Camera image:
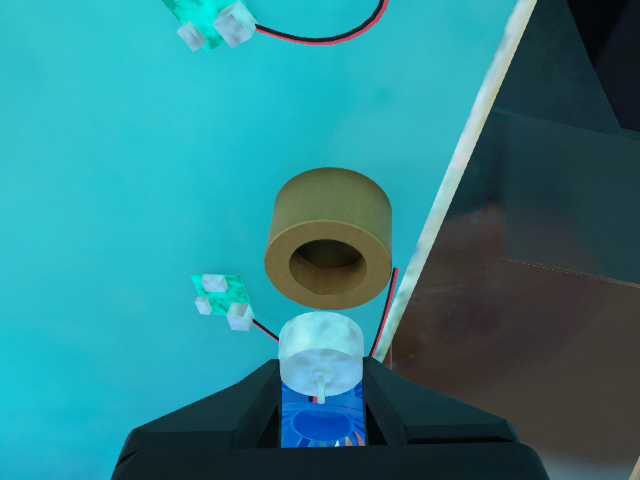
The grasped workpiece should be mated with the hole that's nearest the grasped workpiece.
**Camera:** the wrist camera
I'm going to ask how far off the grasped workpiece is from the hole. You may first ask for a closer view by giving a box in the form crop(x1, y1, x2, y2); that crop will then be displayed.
crop(210, 130, 510, 430)
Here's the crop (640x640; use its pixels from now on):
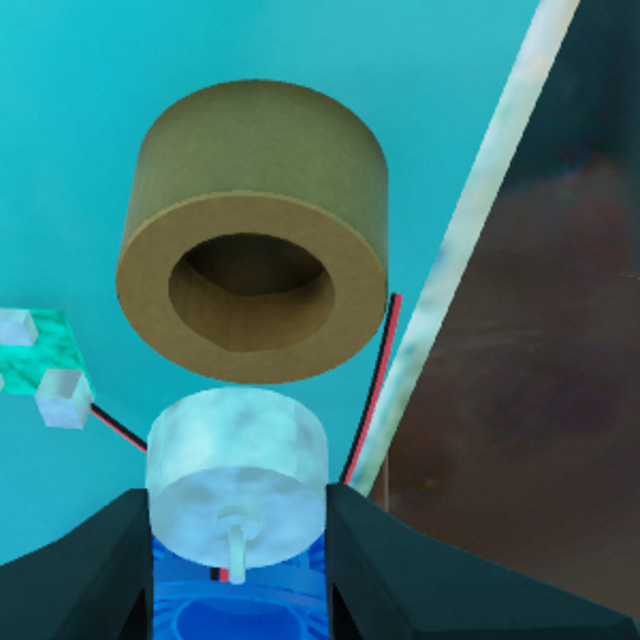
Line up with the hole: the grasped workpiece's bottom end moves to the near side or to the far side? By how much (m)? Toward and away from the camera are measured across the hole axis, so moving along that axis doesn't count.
0.000 m
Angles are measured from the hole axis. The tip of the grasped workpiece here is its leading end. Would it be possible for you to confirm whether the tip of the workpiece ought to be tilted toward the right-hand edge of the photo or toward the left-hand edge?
It ought to be tilted toward the right-hand edge.
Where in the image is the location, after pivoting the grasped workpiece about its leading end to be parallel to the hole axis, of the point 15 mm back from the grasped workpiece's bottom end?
x=228, y=537
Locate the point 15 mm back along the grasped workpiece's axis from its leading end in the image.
x=237, y=538
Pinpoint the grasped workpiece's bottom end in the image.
x=237, y=444
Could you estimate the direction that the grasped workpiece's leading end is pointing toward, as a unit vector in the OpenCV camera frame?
[0.00, -0.70, 0.72]
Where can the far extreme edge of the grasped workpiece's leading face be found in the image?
x=232, y=497
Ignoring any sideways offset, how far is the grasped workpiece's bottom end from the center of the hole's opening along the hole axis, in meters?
0.028 m
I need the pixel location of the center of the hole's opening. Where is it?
x=250, y=295
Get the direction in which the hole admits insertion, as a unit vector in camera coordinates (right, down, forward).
[0.08, -0.68, 0.73]
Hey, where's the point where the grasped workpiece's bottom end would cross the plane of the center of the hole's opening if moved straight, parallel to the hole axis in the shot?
x=251, y=297
